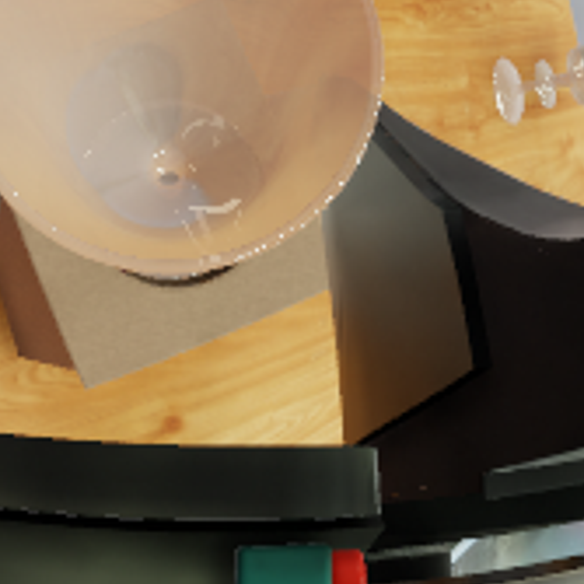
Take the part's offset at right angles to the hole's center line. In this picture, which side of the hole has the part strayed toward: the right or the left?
It has strayed toward the left.
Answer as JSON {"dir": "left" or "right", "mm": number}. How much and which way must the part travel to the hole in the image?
{"dir": "right", "mm": 2.2}
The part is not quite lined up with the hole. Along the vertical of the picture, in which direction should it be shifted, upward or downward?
Downward
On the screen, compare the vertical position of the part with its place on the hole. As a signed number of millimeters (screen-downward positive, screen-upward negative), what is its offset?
-3.1 mm
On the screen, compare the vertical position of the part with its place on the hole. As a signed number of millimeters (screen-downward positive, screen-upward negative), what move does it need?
+3.1 mm
